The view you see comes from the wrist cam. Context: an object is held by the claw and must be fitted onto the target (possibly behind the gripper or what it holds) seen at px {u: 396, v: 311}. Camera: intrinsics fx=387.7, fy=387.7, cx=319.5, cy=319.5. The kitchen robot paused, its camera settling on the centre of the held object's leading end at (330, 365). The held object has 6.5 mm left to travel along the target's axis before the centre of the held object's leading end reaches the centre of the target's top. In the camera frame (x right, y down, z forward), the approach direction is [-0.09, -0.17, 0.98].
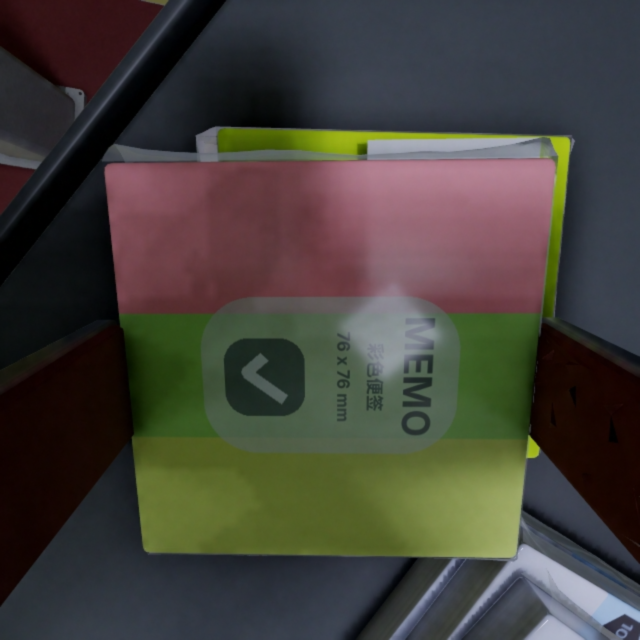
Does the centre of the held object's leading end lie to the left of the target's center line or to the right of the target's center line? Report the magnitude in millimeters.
Left, 15.9 mm
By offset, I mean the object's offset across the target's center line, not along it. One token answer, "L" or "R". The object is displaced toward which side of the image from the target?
L
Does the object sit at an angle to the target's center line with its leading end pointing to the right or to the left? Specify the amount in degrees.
Right, 7°
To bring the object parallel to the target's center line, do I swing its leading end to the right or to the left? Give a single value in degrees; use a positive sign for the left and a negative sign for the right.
7
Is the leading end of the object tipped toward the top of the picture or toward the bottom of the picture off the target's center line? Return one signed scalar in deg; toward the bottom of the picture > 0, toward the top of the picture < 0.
-1
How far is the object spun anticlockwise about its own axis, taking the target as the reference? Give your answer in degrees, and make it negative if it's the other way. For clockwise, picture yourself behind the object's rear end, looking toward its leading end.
0
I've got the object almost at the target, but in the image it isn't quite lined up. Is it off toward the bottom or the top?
bottom
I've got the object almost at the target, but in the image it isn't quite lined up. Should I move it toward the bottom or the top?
top
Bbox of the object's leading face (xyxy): [127, 138, 539, 550]
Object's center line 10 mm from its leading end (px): (330, 380)
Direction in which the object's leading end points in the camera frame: [0.03, -0.18, 0.98]
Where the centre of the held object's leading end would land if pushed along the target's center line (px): (327, 357)
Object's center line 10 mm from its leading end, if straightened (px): (337, 380)
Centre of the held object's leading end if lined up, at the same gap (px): (405, 315)
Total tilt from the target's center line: 7°
